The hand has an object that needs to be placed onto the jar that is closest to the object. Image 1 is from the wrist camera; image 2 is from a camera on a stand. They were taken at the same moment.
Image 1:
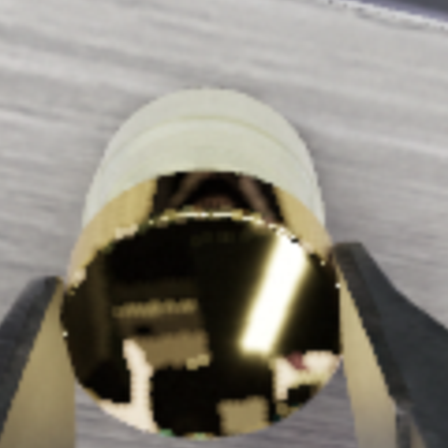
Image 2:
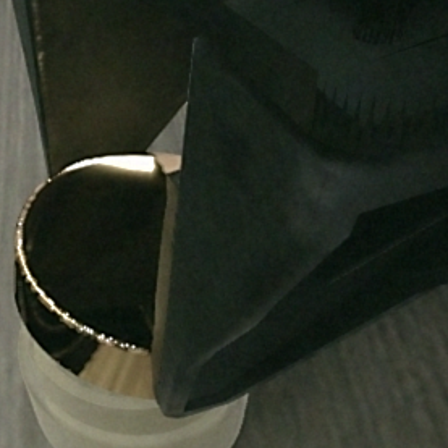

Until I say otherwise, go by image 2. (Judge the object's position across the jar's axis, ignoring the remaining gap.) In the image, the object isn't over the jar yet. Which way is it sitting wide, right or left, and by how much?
Right, 3.4 mm
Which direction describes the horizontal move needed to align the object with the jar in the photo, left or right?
Left
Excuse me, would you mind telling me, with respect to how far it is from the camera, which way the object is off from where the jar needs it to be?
Too far from the camera
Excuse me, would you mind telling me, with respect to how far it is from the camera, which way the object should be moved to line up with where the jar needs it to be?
Nearer the camera
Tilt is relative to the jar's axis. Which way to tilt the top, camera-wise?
Toward the camera.
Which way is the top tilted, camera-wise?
Away from the camera.
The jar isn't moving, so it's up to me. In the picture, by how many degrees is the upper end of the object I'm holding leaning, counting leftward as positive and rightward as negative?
-10°
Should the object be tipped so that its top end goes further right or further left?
left
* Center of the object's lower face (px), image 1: [204, 286]
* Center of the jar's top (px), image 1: [202, 257]
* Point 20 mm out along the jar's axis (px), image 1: [199, 299]
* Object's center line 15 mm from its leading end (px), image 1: [205, 333]
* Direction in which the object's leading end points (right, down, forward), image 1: [-0.08, -0.50, 0.86]
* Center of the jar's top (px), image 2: [127, 309]
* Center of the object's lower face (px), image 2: [141, 287]
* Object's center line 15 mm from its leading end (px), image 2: [154, 240]
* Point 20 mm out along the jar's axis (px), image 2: [123, 256]
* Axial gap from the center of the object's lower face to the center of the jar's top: 6.6 mm
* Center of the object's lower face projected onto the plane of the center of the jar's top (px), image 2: [142, 303]
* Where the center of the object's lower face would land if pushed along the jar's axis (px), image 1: [205, 273]
